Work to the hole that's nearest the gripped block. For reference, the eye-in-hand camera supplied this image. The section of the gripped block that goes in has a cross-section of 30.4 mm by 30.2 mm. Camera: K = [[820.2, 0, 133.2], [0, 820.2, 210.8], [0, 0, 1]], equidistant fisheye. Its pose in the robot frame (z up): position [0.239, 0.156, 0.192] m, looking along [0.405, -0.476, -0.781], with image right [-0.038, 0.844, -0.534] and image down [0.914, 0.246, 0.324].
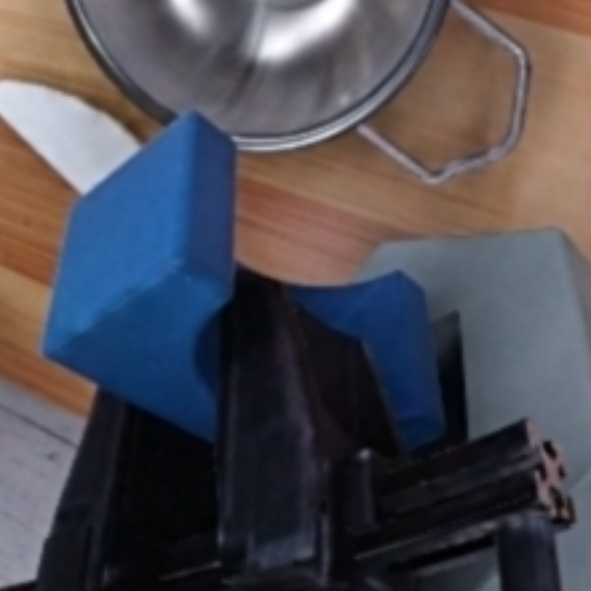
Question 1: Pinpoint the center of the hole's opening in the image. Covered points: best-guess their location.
[386, 422]

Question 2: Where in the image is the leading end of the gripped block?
[368, 391]

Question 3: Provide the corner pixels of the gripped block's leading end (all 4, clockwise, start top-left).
[301, 355], [427, 289], [451, 434], [306, 492]

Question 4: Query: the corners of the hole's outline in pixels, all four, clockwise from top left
[318, 380], [458, 308], [472, 475], [308, 534]

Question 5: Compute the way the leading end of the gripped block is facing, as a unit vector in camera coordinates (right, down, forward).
[0.75, 0.51, 0.43]

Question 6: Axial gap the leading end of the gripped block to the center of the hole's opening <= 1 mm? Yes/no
no

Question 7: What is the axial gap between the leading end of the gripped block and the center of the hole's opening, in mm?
5.4 mm

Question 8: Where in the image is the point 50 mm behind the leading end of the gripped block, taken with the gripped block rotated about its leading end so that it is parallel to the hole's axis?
[158, 240]

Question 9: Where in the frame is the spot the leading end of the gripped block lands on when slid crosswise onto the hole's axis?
[367, 409]

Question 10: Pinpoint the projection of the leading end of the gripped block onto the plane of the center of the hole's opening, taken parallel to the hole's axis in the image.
[386, 404]

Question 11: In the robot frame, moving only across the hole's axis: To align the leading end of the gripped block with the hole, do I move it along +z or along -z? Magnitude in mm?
+z, 3.4 mm

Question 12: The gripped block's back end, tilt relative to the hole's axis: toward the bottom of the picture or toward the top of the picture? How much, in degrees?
down, 2 degrees

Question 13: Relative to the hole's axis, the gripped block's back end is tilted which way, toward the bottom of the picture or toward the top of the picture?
down

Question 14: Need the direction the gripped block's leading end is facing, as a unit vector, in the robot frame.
[0.61, 0.55, -0.57]

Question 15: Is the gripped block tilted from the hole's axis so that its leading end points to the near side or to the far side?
far side

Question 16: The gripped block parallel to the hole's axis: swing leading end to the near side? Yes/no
yes

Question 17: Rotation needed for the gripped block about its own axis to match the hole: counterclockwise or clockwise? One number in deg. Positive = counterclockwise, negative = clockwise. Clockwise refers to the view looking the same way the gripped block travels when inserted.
-2

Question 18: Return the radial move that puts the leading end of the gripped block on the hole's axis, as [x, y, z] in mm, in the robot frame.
[1.5, 1.2, 3.4]

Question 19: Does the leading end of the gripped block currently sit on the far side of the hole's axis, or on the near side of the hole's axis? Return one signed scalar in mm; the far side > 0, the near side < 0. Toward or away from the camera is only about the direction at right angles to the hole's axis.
2.8

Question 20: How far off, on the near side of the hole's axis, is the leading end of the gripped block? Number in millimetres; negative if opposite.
-2.8

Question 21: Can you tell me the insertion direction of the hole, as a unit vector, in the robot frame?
[0.61, 0.63, -0.49]

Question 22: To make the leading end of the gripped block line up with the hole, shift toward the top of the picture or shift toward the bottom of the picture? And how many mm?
down, 2.8 mm

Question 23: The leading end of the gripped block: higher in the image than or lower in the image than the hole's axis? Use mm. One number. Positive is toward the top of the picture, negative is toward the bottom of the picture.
2.8
